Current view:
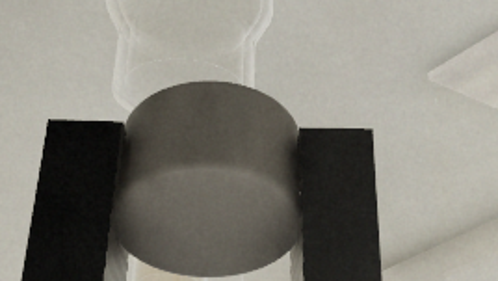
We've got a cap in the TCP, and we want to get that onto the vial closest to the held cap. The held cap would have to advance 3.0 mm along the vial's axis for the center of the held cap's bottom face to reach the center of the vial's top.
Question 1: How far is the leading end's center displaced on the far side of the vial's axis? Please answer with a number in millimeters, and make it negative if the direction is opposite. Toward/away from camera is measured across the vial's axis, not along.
+2.2

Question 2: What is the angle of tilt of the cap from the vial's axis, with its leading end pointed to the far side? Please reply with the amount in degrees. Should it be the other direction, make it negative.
+13

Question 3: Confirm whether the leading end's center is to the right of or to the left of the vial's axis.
right

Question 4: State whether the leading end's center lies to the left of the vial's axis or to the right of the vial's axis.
right

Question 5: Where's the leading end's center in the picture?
x=211, y=138

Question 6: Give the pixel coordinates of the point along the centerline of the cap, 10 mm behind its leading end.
x=207, y=211

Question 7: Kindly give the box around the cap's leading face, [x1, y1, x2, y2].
[122, 77, 300, 191]

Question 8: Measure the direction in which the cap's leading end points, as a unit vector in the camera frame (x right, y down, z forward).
[-0.01, -0.68, 0.74]

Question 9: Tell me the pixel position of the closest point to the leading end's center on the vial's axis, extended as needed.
x=181, y=127

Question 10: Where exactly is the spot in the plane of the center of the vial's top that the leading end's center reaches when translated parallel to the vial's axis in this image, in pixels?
x=213, y=115
